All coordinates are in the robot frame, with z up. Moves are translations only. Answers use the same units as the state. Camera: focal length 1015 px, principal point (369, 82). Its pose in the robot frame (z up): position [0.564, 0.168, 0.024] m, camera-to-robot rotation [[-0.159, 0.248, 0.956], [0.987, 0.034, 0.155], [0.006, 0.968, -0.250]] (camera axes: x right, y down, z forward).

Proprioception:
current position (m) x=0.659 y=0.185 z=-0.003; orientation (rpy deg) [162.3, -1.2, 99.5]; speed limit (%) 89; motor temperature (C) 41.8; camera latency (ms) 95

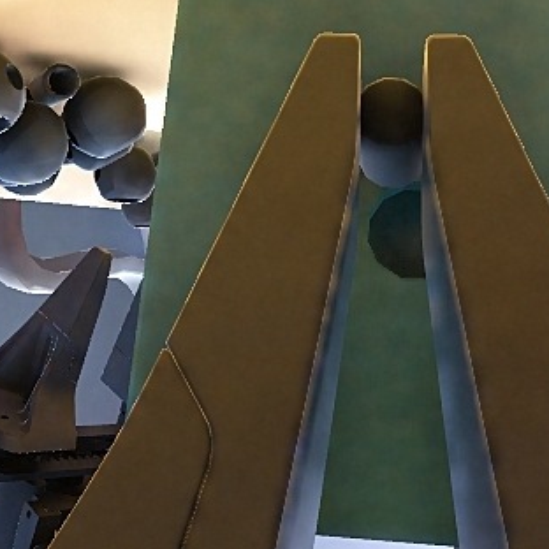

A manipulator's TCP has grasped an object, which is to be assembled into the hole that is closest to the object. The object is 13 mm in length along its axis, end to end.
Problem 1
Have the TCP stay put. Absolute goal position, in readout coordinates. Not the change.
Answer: x=0.659 y=0.185 z=-0.003

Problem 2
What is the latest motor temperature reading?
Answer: 41.8 C
